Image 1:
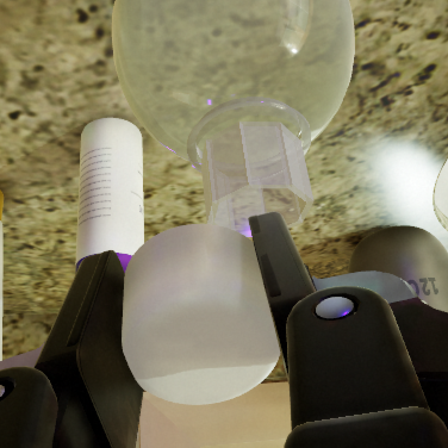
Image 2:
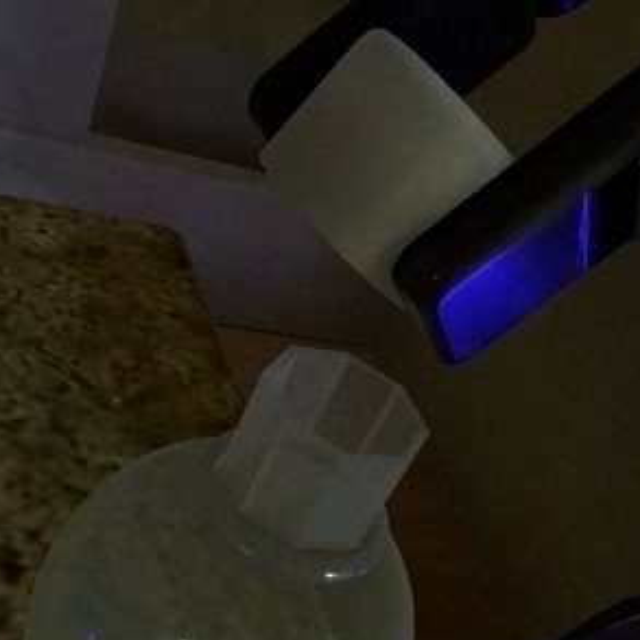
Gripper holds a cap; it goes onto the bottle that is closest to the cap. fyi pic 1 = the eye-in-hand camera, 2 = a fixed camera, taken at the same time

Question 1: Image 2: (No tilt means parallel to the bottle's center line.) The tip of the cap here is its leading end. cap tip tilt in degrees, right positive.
-17
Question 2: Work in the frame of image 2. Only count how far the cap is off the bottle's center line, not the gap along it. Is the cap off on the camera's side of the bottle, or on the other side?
the other side
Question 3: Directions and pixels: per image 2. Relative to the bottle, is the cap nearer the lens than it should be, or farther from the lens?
Farther
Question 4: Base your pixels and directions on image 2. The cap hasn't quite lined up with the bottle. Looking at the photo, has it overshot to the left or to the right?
It has overshot to the left.
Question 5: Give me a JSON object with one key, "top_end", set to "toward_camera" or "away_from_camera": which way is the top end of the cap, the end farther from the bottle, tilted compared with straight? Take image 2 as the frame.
{"top_end": "away_from_camera"}
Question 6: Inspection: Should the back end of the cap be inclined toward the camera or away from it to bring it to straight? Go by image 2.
The back end should be inclined 18° toward the camera.
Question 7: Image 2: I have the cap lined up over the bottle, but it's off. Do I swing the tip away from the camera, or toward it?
Away from the camera.
